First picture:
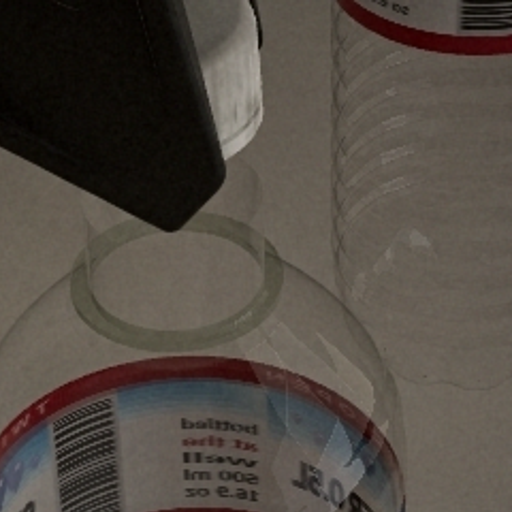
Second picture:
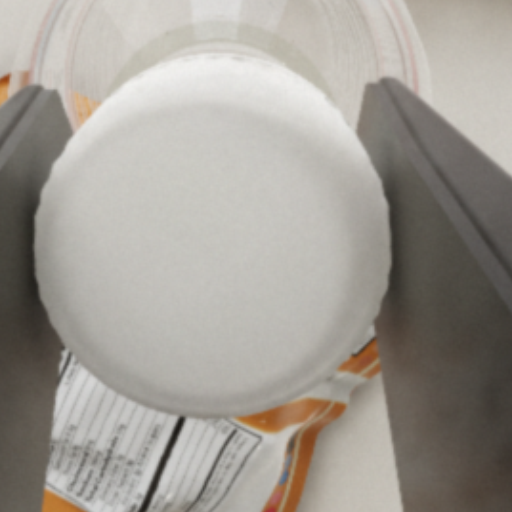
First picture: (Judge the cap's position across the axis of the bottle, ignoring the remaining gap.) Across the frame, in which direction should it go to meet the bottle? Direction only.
right
